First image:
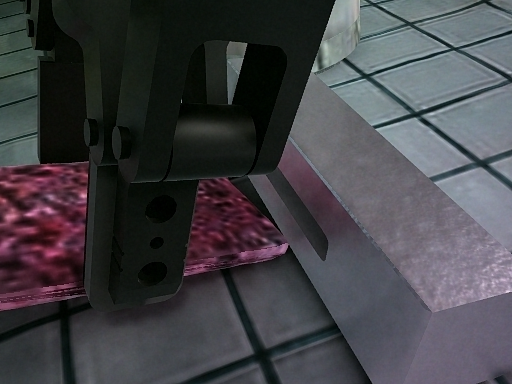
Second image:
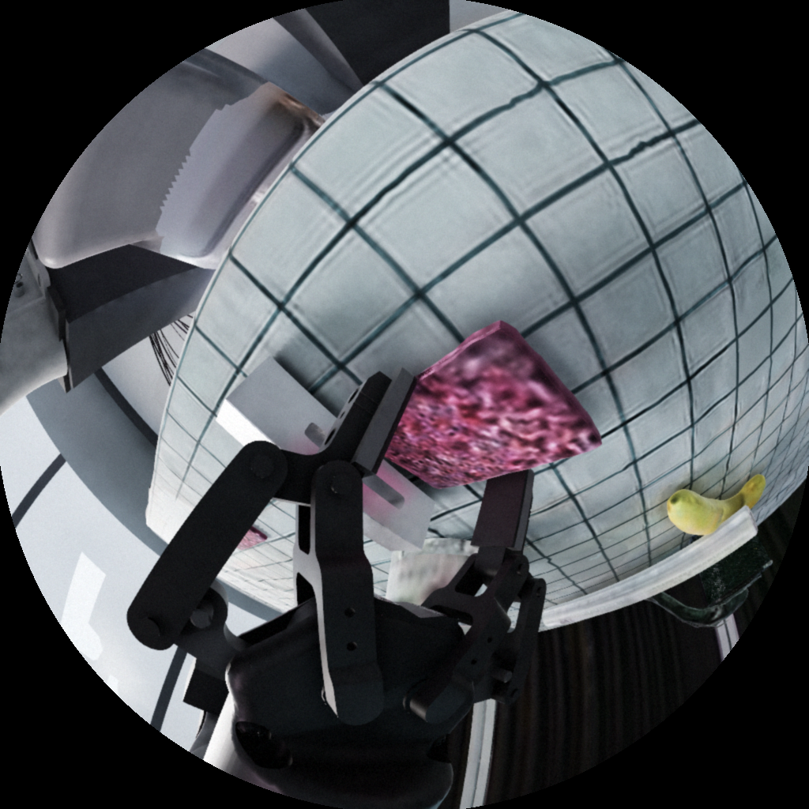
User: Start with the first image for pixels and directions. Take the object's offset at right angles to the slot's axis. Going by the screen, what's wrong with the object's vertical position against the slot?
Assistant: It's low
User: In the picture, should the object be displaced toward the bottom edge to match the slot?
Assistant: No
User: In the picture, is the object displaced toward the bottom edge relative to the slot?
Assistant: Yes
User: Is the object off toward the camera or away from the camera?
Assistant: away from the camera
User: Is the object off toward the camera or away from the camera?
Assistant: away from the camera
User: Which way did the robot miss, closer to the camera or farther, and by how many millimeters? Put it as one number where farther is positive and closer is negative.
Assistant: +21 mm
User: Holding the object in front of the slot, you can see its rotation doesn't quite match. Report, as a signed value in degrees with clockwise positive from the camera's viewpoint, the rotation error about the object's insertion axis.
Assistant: -4.1 degrees
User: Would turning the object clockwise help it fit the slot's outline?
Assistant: Yes.
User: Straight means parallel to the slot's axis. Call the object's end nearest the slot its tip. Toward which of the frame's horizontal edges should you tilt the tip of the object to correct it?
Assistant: Toward the top edge
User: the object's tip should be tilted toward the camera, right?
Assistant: yes
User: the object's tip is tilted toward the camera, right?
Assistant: no
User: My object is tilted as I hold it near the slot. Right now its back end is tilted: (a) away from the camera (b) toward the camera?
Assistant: b
